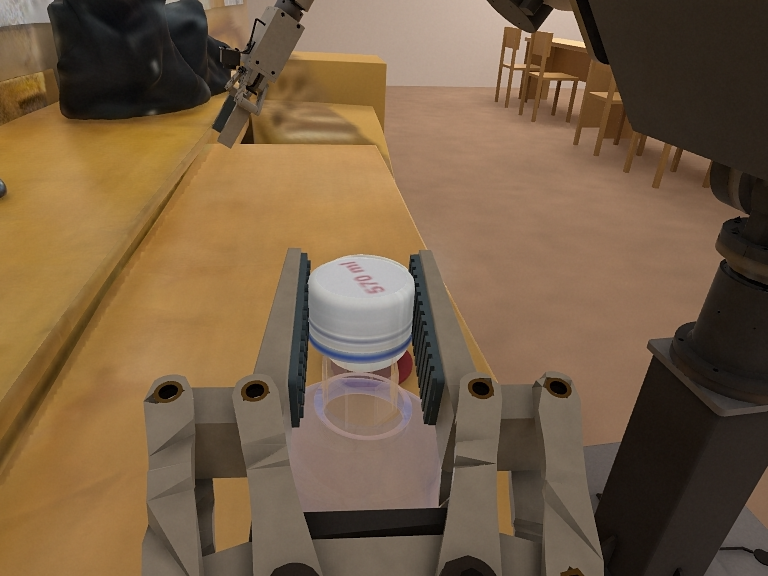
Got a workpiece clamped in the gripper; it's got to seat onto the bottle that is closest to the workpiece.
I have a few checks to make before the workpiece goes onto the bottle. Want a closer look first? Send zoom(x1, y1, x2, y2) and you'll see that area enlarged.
zoom(250, 270, 450, 470)
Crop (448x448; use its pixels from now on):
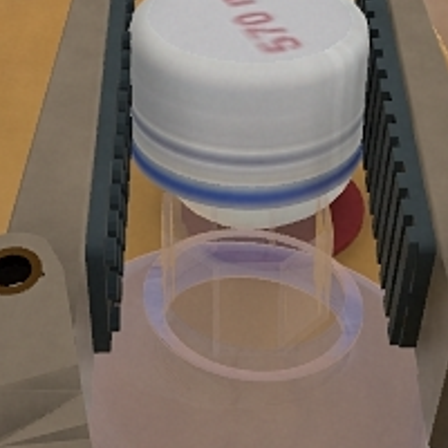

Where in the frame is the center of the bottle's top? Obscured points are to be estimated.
(245, 212)

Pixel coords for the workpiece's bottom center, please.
(247, 143)

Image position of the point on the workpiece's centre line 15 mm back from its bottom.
(249, 52)

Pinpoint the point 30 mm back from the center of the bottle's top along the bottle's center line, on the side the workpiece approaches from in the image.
(247, 47)

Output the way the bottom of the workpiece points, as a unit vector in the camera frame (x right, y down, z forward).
[-0.04, 0.89, 0.45]

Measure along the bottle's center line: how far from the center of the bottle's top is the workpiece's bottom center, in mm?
16.6 mm

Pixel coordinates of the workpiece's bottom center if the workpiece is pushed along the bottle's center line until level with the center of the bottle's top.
(245, 233)

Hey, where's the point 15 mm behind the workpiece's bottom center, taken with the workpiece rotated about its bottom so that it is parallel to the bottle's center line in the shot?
(248, 54)

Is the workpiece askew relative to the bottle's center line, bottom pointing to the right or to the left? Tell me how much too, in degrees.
1° left

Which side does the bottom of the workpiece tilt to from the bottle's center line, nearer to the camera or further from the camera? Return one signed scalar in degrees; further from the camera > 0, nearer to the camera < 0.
-3

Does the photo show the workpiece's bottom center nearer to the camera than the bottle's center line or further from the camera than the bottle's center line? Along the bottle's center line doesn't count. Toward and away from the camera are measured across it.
nearer

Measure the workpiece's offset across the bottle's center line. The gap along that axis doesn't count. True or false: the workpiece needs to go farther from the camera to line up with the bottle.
True

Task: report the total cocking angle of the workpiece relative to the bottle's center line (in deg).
3
